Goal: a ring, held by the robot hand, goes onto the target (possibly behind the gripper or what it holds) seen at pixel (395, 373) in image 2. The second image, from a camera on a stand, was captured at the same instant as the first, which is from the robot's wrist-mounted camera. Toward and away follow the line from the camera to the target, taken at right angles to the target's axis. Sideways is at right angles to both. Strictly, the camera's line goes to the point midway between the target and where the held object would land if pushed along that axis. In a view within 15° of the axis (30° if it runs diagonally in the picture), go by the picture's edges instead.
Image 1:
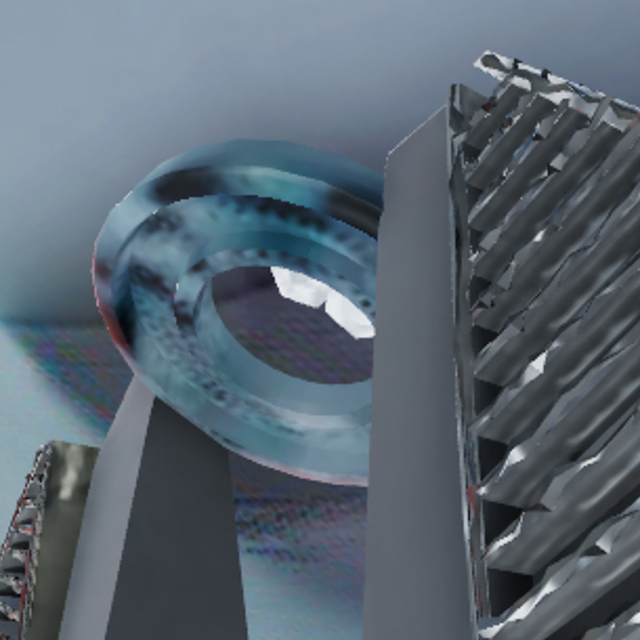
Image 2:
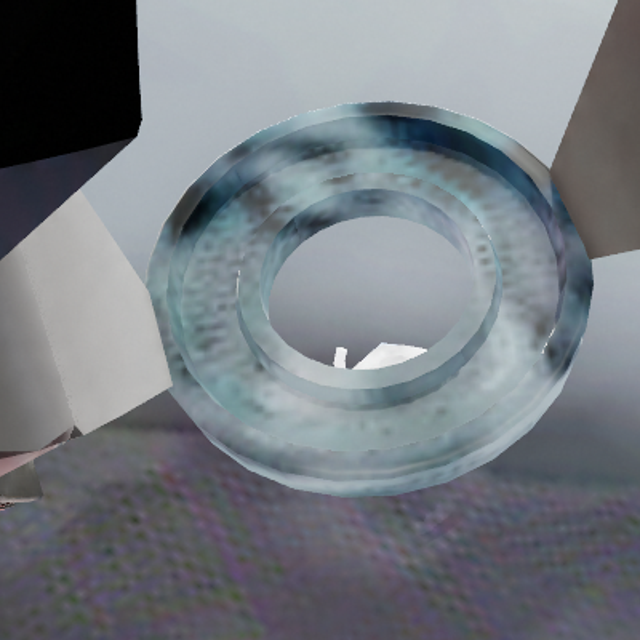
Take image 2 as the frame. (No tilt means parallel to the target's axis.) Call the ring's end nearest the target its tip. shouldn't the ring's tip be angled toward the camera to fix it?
yes
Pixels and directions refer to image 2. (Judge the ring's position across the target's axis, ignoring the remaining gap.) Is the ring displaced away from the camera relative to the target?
Yes
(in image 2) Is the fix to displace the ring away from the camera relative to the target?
No
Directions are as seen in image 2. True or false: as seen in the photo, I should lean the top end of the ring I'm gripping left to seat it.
False
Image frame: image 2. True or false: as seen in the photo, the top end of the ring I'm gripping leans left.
True
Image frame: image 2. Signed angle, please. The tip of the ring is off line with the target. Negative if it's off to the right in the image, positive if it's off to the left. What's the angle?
-6°
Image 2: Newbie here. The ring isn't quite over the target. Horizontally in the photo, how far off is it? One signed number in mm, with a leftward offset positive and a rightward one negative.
+3 mm
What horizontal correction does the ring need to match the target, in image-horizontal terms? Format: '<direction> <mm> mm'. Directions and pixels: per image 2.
right 3 mm
